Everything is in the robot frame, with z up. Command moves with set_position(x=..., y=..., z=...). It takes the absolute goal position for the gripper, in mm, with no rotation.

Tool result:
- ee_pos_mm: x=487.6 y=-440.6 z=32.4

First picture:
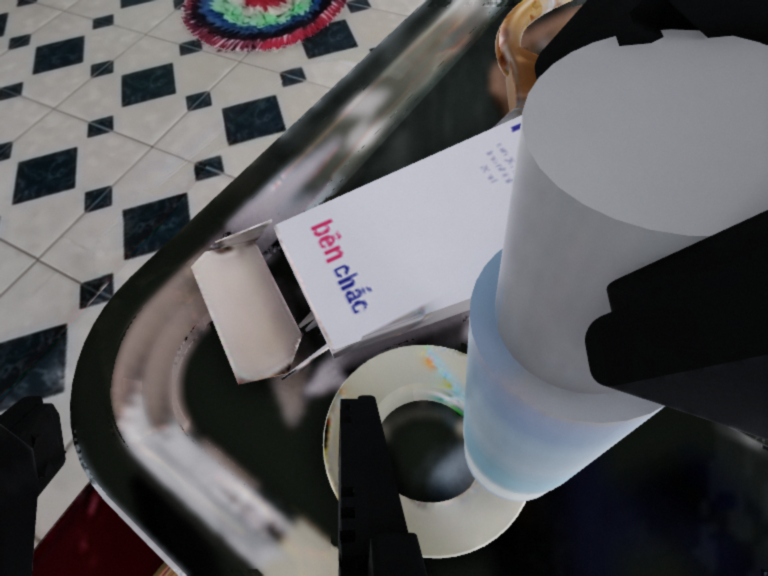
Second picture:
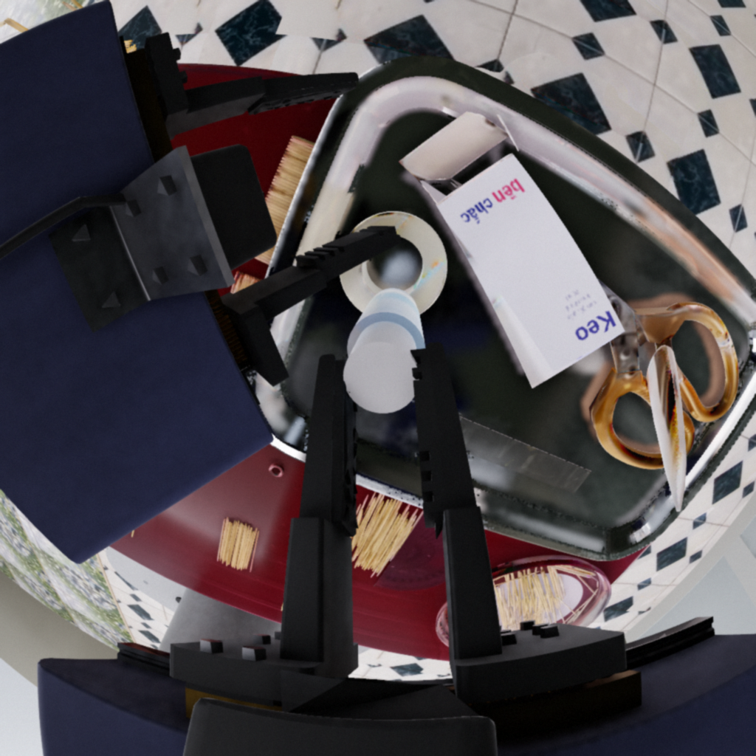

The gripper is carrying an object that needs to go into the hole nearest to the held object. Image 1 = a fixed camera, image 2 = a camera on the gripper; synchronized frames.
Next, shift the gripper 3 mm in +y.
set_position(x=487.6, y=-437.6, z=32.4)
